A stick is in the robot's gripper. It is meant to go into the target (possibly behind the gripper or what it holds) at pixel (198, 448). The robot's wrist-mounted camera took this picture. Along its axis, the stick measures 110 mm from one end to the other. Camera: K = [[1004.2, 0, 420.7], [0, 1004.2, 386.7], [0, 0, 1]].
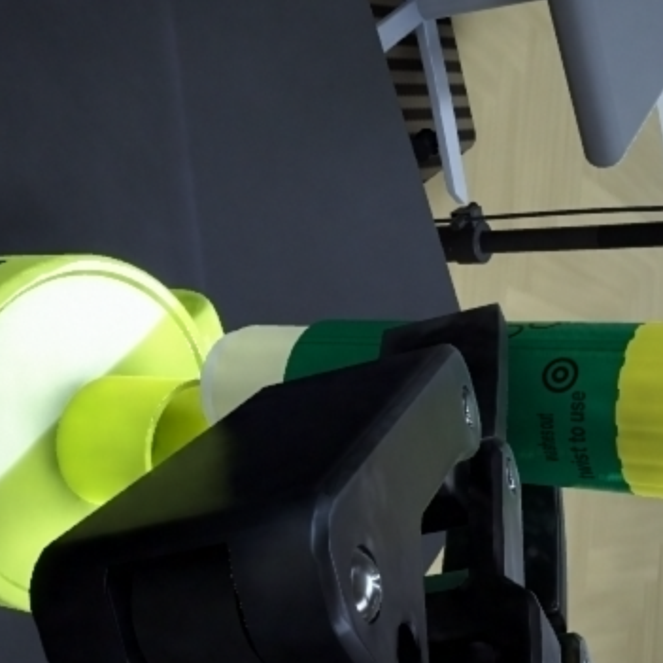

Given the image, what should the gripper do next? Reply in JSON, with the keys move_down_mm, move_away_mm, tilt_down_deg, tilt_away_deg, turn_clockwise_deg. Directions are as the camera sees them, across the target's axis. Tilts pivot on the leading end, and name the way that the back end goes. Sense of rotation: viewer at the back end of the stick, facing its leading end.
{"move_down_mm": 14.4, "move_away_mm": -4.9, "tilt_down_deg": 0, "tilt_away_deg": 0, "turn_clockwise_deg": 0}

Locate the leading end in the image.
(237, 386)

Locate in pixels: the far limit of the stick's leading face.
(273, 390)

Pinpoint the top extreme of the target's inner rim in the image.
(203, 385)

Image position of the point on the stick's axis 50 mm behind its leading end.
(430, 396)

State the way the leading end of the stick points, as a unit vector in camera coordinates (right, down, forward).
[-0.85, -0.04, 0.52]

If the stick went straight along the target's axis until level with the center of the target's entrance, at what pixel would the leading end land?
(218, 385)

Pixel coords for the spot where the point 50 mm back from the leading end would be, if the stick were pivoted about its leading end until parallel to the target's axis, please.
(430, 395)
